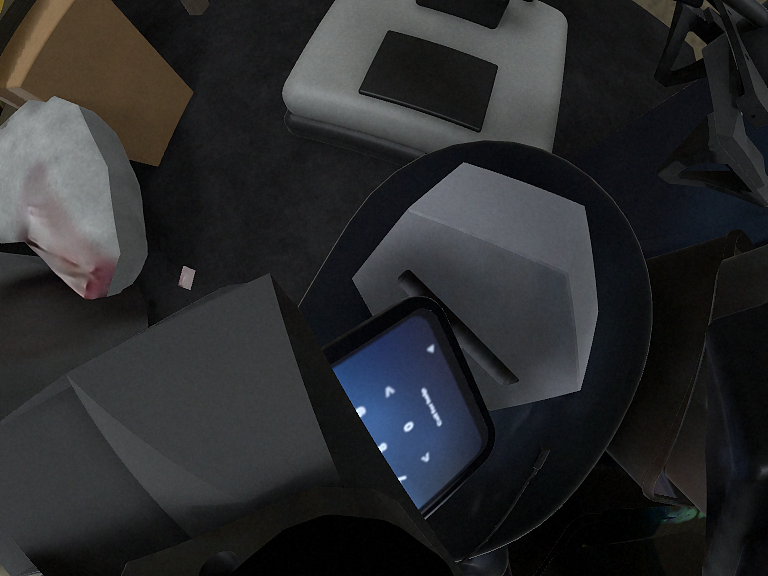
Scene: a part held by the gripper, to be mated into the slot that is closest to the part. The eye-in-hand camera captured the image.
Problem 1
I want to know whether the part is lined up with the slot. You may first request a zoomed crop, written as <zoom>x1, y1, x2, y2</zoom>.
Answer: <zoom>310, 220, 650, 560</zoom>
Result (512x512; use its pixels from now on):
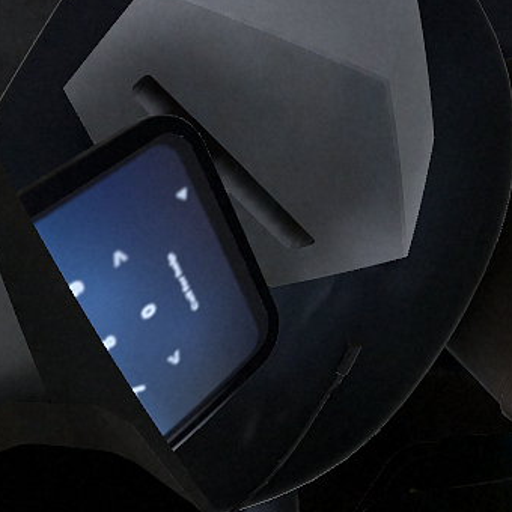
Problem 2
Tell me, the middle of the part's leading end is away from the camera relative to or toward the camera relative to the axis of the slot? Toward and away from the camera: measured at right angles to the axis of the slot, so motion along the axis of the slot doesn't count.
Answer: Toward
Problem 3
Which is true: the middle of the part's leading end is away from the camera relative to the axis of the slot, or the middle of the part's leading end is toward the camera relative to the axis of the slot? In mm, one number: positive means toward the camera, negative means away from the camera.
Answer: +18
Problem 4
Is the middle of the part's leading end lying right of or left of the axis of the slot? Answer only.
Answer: Right
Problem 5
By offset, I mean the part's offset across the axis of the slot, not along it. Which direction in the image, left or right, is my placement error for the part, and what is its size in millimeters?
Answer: Right, 12 mm
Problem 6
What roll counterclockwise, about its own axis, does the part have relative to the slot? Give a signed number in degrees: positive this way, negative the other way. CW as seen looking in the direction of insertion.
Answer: -14.8
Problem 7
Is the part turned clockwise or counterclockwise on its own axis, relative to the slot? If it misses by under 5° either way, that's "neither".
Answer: Clockwise
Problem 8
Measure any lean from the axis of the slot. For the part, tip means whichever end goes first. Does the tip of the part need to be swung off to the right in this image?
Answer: No.
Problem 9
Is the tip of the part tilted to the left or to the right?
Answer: The tip is tilted to the right.
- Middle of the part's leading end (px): (234, 228)
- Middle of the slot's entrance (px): (225, 169)
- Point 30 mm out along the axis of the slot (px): (183, 234)
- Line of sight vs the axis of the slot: 52.7°
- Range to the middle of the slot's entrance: 17.5 cm
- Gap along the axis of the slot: 30 mm
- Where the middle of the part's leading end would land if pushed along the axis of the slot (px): (273, 158)
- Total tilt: 15.5°
